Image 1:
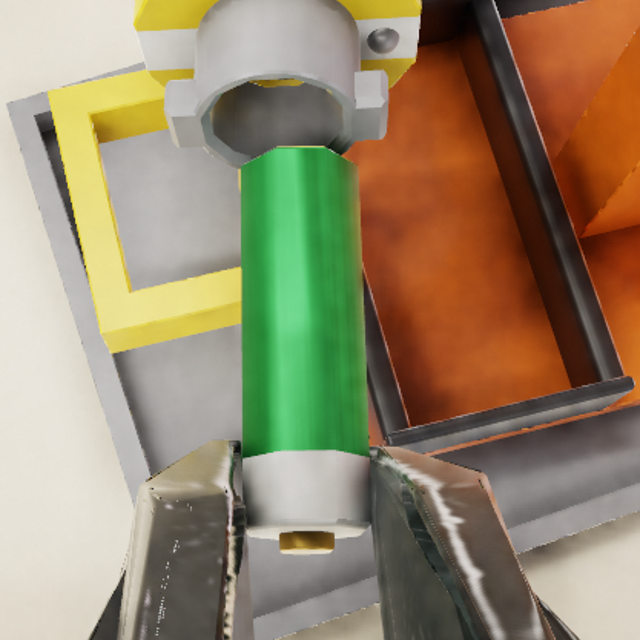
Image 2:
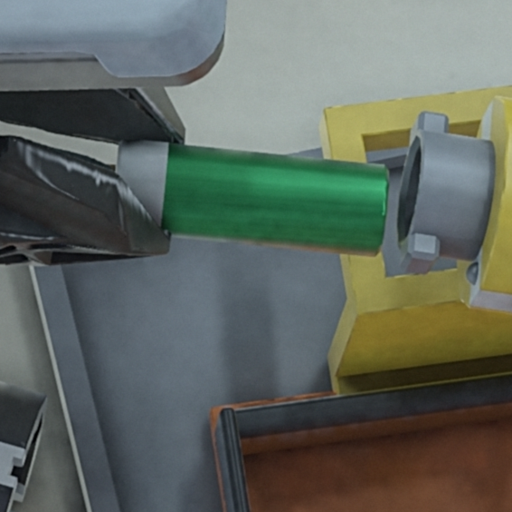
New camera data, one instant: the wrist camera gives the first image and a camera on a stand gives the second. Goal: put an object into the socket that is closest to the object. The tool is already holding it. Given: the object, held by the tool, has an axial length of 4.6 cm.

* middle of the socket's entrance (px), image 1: (276, 128)
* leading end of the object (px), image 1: (298, 172)
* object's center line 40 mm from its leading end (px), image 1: (305, 498)
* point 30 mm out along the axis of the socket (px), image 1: (273, 364)
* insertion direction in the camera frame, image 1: [0.02, -0.95, 0.31]
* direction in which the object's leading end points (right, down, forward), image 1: [-0.01, -0.97, 0.23]
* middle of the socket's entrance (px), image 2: (409, 189)
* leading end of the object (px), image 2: (384, 211)
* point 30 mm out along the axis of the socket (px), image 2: (226, 161)
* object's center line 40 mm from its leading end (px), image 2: (139, 187)
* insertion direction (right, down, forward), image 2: [0.97, 0.15, 0.17]
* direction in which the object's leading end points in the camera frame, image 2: [0.99, 0.10, 0.10]
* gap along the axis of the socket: 0.30 cm
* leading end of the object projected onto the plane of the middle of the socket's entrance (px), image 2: (402, 214)
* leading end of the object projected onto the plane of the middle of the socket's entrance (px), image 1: (298, 151)

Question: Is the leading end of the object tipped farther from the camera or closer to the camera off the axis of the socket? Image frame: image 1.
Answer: closer

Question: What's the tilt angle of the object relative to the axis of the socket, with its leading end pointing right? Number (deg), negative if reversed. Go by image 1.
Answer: -1.4

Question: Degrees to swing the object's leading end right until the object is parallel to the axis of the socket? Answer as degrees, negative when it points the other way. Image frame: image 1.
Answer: 1.4

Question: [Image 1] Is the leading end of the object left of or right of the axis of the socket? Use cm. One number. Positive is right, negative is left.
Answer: 0.26

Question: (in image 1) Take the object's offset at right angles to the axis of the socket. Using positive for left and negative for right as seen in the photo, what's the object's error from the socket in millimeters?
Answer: -2.6 mm

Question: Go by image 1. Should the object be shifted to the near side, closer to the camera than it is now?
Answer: Yes

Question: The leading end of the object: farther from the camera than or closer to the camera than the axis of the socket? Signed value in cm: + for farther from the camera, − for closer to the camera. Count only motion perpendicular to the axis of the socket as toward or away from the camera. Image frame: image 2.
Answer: 0.34

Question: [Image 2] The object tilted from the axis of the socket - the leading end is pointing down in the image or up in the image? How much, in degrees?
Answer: up, 3.0°

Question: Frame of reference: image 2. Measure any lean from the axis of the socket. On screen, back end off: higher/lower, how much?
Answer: Lower, 3.0°
